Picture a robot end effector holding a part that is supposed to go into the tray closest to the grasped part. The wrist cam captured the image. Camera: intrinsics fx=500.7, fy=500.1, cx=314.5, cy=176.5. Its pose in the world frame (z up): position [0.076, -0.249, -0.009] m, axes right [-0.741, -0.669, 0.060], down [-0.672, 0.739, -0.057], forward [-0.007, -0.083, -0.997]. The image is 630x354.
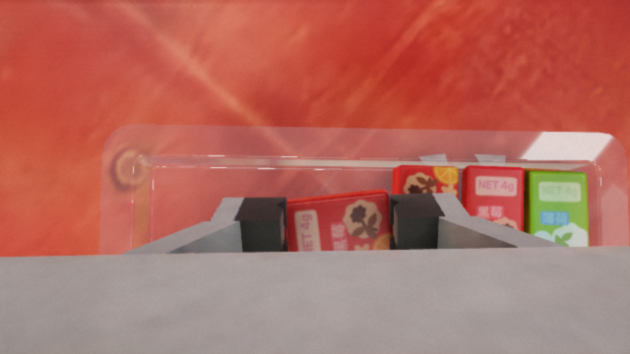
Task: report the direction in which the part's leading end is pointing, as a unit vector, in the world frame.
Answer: [0.06, -0.20, -0.98]
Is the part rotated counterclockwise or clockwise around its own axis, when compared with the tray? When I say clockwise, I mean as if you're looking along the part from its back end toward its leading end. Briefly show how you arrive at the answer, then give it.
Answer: Across its leading end, its midline runs from (286, 232) to (389, 221)
Matched to the tray, that would run from (286, 225) to (389, 227)
So it's rolled about 8° counterclockwise
So: Counterclockwise
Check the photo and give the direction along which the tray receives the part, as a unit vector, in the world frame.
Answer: [0.00, 0.00, -1.00]
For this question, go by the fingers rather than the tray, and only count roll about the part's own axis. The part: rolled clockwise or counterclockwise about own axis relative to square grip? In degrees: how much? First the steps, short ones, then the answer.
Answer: Across its leading end, its midline runs from (286, 232) to (389, 221)
Square in the fingers, that would run from (286, 227) to (390, 225)
So it's rolled about 5° counterclockwise
So: 5° counterclockwise
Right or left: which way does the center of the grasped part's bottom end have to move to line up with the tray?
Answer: Right
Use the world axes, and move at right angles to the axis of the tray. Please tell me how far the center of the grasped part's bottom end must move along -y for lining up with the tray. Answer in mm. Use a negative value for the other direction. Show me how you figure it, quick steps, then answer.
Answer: Move right ≈ 9.8 mm, along [-0.74, -0.67, 0.00]
Move down in the image ≈ -2.7 mm, along [-0.67, 0.74, 0.00]
y: 9.8 × -0.67 + -2.7 × 0.74 = -8.6 mm
So: 8.6
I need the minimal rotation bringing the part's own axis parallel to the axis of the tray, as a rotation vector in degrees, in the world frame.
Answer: [12, 3, 0]
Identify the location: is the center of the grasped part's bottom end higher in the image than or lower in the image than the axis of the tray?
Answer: Lower
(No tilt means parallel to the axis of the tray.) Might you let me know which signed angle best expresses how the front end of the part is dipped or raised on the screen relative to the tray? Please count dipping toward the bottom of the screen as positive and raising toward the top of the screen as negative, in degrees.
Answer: -11°
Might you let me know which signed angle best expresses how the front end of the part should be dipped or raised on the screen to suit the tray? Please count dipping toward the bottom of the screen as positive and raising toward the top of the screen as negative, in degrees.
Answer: +11°
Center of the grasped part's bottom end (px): (337, 226)
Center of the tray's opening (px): (373, 215)
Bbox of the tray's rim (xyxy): [131, 156, 600, 271]
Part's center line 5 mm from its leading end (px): (338, 231)
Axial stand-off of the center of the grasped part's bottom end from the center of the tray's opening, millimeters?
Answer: Unclear when looking along the axis: roughly 3 to 17 mm. A side view would settle it.
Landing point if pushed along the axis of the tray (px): (335, 225)
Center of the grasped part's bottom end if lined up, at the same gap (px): (377, 215)
